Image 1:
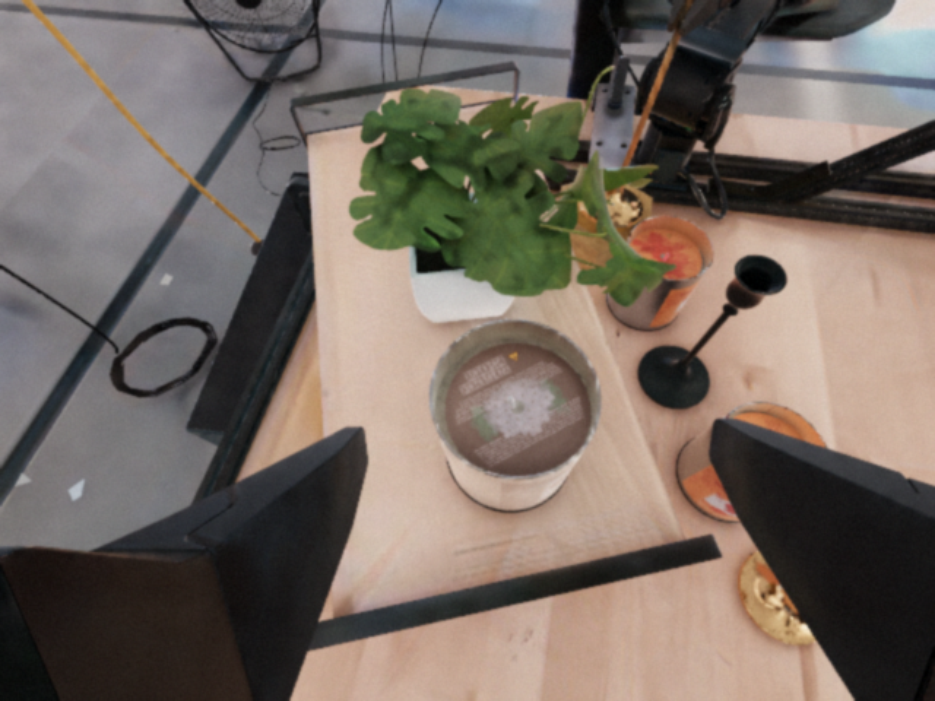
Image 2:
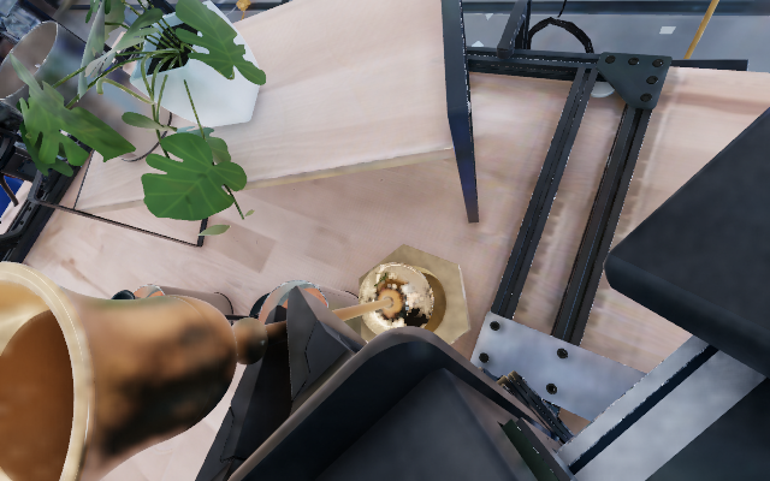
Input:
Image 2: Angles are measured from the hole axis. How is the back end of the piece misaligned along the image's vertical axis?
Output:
Tilted down
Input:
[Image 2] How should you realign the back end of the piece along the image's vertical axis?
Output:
Tilt it up
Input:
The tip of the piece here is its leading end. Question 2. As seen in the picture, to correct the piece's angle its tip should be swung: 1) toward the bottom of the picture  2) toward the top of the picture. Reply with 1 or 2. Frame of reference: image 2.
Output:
1
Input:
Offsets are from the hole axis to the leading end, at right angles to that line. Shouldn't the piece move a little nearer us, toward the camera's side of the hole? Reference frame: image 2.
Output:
Yes
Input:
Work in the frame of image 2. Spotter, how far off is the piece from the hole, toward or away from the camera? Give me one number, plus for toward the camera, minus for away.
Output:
-8.5 mm
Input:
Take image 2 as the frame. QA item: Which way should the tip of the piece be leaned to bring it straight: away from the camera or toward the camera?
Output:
The tip should be leaned 8° toward the camera.
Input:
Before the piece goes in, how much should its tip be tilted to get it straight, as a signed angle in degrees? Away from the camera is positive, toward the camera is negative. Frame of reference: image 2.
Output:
-8°
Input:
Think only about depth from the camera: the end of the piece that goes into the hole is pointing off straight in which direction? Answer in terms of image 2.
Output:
Away from the camera
